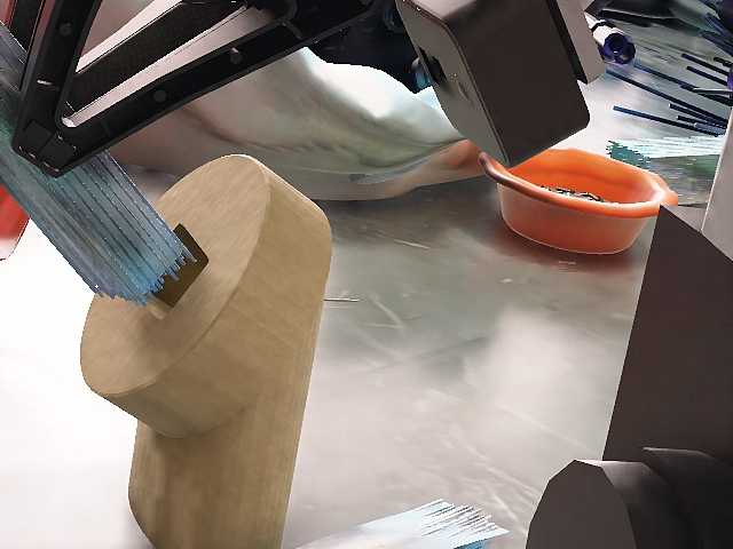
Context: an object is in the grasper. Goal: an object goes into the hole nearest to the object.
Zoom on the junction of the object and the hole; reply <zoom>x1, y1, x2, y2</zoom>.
<zoom>0, 40, 350, 390</zoom>
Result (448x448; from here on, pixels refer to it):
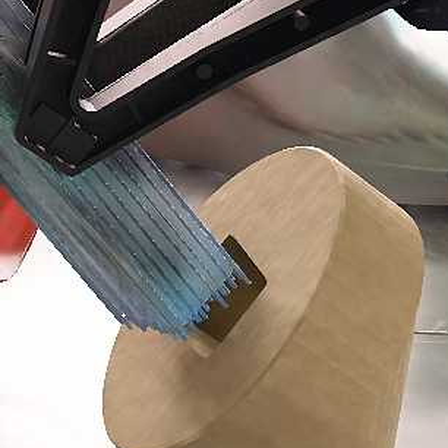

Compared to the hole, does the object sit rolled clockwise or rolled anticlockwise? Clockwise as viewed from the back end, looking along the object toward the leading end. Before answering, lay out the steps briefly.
Across its leading end, its midline runs from (158, 340) to (218, 274)
Matched to the hole, that would run from (152, 335) to (224, 278)
So it's rolled about 21° anticlockwise
So: anticlockwise

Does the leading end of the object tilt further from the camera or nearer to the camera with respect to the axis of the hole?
further

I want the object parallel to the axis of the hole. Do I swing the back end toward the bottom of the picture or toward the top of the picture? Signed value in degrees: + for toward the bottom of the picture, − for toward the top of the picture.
+15

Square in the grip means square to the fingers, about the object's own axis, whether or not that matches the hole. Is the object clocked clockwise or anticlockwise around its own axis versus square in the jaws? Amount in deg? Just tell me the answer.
23° anticlockwise

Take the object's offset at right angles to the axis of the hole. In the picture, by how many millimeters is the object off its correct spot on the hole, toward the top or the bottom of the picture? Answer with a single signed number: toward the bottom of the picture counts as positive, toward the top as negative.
+4.7 mm

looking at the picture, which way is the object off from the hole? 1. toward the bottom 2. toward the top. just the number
1

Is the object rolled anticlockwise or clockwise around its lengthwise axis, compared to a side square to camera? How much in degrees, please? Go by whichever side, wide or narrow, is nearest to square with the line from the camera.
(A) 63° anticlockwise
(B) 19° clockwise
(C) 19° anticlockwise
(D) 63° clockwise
C

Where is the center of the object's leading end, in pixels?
(188, 306)

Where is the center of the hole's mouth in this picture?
(217, 296)

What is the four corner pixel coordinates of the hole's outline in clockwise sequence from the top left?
(230, 231), (269, 282), (203, 364), (168, 309)

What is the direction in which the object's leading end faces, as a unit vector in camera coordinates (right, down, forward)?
[0.51, 0.69, 0.51]

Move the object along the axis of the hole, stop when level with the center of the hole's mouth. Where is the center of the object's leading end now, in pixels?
(202, 316)

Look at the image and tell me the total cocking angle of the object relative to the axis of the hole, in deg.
15
